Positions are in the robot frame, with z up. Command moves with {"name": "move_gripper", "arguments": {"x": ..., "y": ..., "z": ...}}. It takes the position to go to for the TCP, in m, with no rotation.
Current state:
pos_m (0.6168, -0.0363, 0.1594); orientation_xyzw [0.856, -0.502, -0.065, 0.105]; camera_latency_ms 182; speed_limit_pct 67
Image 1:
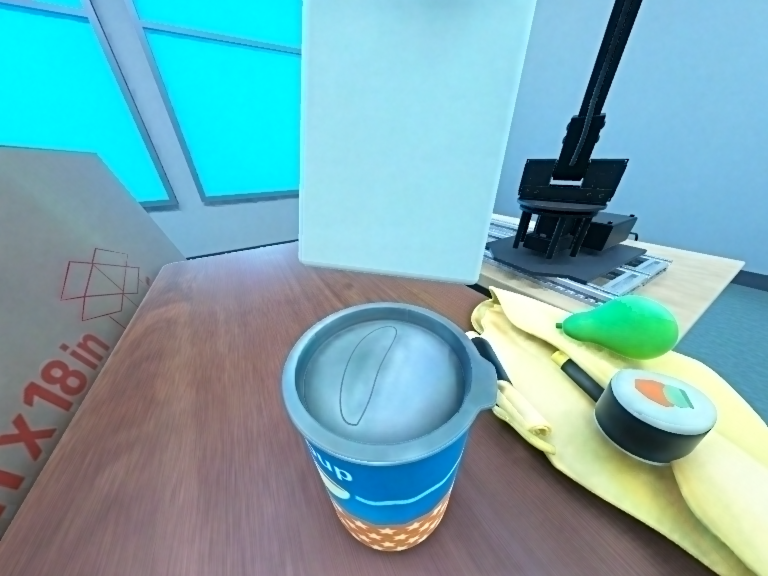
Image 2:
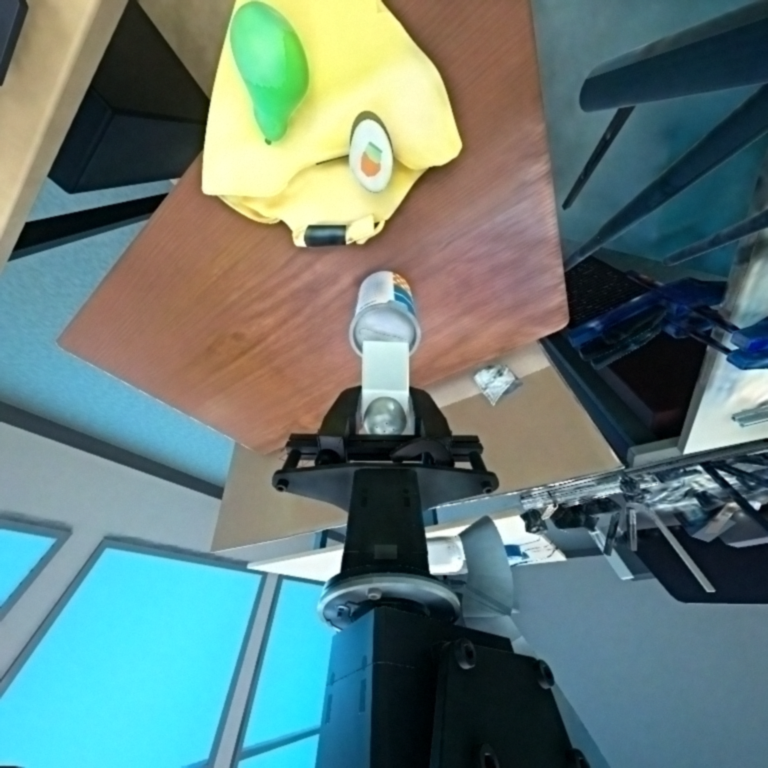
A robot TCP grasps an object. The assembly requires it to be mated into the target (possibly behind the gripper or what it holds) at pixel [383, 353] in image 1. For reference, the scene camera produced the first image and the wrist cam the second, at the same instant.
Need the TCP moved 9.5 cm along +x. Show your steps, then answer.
Now at (0.6168, -0.0363, 0.1594)
Move by (0.0950, 0.0000, 0.0000)
x: 0.6168 + 0.0950 = 0.7118
y: -0.0363 + 0.0000 = -0.0363
z: 0.1594 + 0.0000 = 0.1594
Answer: {"name": "move_gripper", "arguments": {"x": 0.7118, "y": -0.0363, "z": 0.1594}}

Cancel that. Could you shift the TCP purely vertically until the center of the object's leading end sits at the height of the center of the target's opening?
{"name": "move_gripper", "arguments": {"x": 0.6168, "y": -0.0363, "z": 0.1211}}

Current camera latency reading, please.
182 ms
